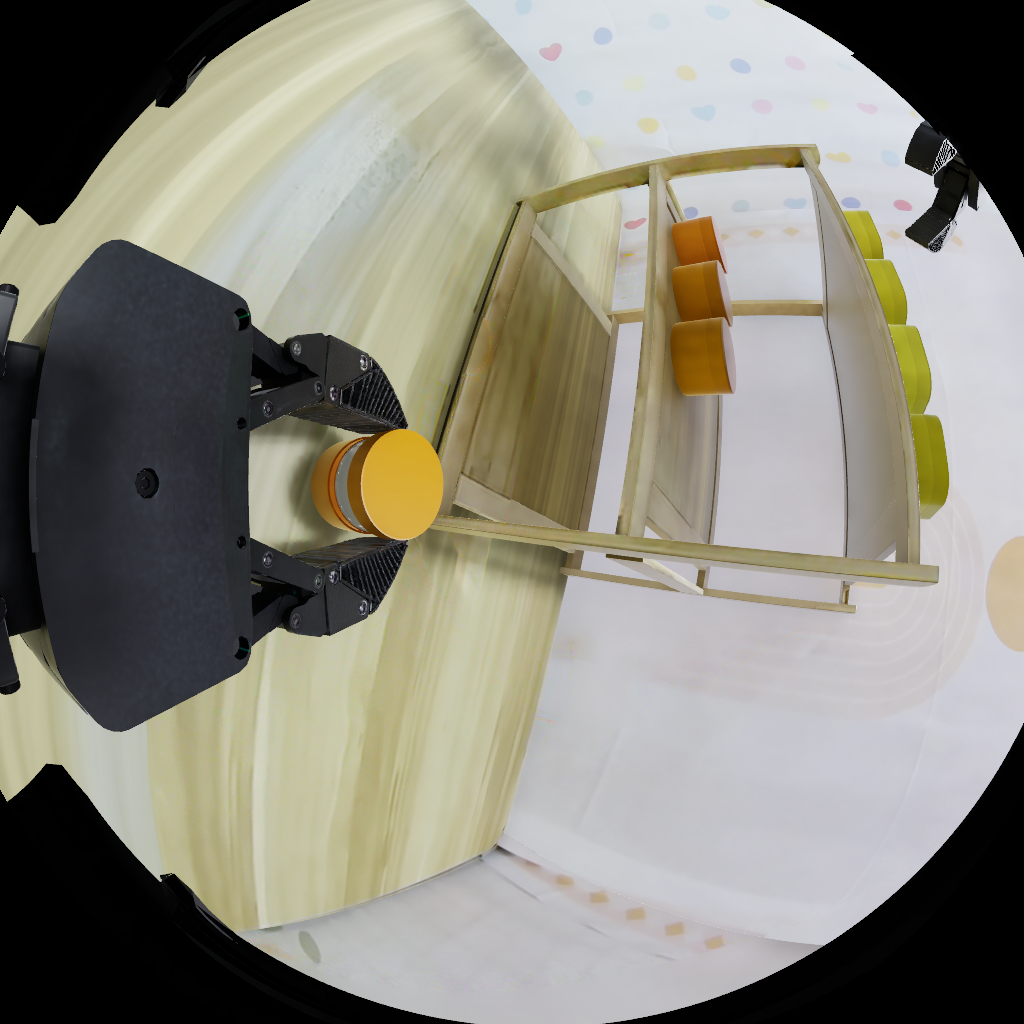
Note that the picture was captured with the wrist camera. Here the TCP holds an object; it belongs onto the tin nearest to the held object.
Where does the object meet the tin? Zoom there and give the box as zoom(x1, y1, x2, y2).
zoom(290, 400, 490, 600)
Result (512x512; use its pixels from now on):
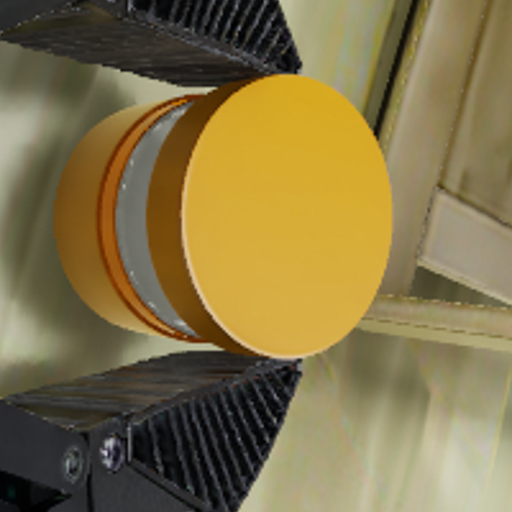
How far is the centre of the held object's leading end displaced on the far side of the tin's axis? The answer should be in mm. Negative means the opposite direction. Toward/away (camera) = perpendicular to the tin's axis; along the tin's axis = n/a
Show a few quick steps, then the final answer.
Leading end at [259, 217], tin at [222, 218]
Gap along the axis ≈ 16.5 mm
Pushed straight on, it lands at [214, 217]
Its miss has a component of 8.8 px toward the camera
Scale that way ≈ 4.15 px/mm
Offset = 8.8 / 4.15 = 2.1 mm
=> -2.1
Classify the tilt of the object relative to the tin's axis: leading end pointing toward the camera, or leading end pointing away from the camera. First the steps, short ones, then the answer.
Leading end at [259, 217]
10 mm back along its center line: [293, 216]
If it were straight, that would be at [289, 217]
The difference has a component of 4.3 px away from the camera
At about 4.42 px/mm, that's 4.3 / 4.42 = 1.0 mm
Its tail end leans asin(1.0 / 10) = 6° that way, so its leading end points toward the camera
=> toward
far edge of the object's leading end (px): [355, 217]
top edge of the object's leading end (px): [260, 80]
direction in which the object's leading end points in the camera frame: [-0.84, -0.03, 0.55]
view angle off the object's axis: 40 degrees
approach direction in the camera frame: [-0.78, -0.05, 0.63]
